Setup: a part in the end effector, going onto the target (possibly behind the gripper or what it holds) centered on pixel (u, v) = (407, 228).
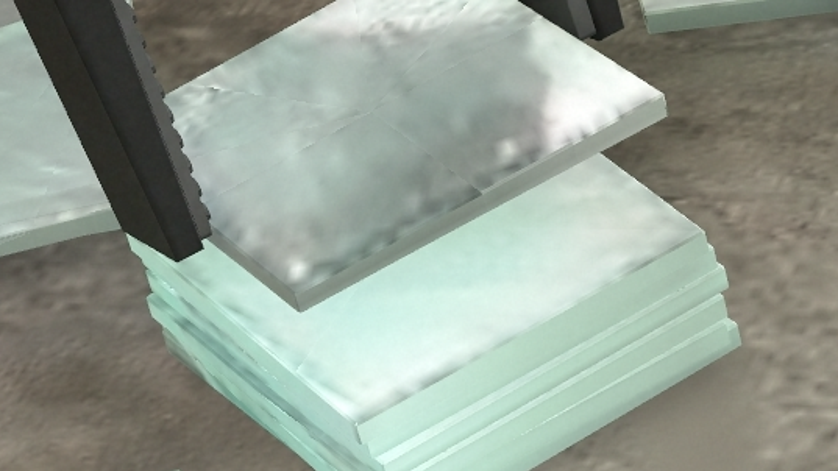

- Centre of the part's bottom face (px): (375, 131)
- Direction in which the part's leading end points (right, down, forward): [0.24, 0.81, 0.53]
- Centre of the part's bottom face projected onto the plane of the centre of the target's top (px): (402, 230)
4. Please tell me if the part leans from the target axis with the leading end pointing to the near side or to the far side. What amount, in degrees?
Near side, 3°
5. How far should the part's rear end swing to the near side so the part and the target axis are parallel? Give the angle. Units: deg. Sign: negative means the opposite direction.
3
